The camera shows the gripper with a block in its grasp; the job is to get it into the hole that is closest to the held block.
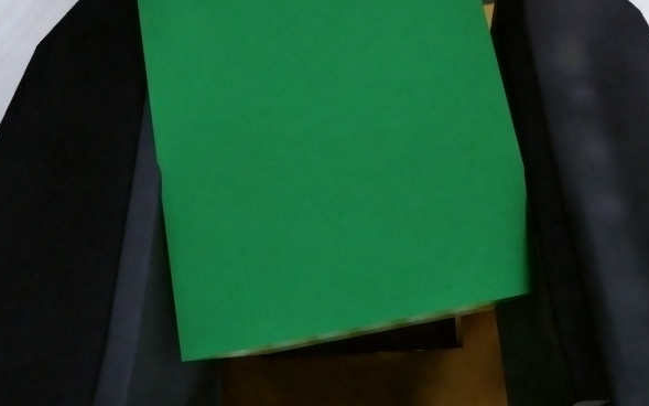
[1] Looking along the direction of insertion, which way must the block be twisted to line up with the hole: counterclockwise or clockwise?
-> clockwise
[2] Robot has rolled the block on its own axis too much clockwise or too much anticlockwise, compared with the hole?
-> anticlockwise
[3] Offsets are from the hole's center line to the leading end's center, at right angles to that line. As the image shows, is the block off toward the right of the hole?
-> Yes
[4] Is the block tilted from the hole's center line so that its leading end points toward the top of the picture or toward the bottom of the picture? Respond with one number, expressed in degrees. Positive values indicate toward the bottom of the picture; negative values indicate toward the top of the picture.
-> -0.3
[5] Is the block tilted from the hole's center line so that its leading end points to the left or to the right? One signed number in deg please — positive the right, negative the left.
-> -0.9
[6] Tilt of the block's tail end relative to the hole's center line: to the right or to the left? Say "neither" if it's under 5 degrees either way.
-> neither
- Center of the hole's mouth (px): [346, 204]
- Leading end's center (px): [349, 175]
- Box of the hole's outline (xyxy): [241, 61, 463, 360]
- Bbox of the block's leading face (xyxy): [222, 14, 489, 353]
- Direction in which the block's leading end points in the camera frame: [0.04, 0.25, 0.97]
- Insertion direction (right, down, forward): [0.05, 0.25, 0.97]
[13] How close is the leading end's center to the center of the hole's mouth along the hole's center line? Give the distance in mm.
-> Can't tell exactly from nearly end-on: probably 15 to 27 mm. A side view would settle it.
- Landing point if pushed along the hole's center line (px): [358, 203]
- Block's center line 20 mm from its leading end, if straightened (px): [333, 128]
